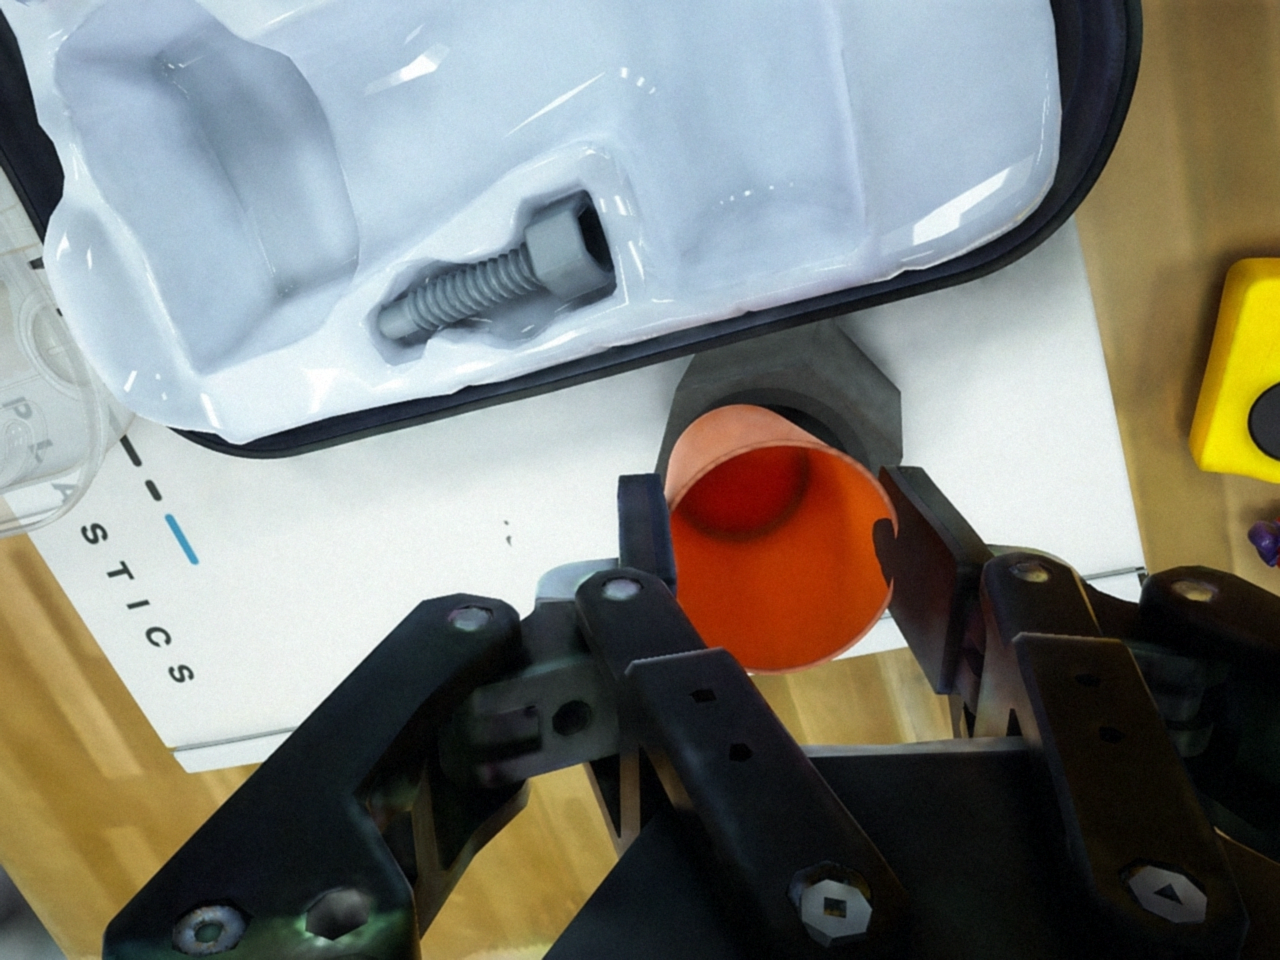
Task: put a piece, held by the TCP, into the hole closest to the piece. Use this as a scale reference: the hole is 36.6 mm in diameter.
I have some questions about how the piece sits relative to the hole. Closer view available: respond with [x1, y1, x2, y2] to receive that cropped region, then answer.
[580, 230, 1060, 710]
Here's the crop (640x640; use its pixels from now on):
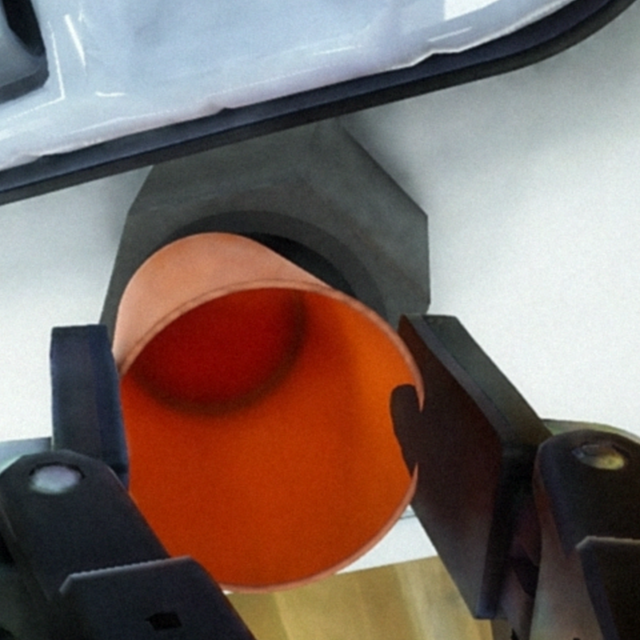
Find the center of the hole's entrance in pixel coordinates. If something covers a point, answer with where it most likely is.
(251, 336)
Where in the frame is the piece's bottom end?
(210, 323)
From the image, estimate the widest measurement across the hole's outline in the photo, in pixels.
224
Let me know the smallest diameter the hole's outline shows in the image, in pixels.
199
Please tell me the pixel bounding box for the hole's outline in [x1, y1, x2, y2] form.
[142, 232, 365, 433]
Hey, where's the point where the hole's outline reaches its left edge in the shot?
(144, 306)
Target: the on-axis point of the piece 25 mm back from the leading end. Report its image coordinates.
(234, 372)
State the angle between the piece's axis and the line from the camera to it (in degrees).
18
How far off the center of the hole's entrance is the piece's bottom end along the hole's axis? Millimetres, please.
7 mm
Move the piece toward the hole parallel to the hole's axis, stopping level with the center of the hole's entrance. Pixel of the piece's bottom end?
(215, 306)
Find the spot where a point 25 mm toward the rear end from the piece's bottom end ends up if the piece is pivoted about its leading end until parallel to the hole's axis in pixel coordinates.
(186, 396)
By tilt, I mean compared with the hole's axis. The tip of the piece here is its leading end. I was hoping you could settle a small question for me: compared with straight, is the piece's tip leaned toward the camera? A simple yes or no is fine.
No
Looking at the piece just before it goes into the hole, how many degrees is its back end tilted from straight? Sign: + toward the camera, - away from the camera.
+12°
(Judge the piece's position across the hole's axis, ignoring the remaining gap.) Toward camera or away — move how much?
4 mm away from the camera.
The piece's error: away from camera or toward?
Toward the camera.
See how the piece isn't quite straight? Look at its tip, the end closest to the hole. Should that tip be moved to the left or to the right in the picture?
Right
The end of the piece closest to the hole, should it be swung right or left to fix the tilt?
It should be swung right.
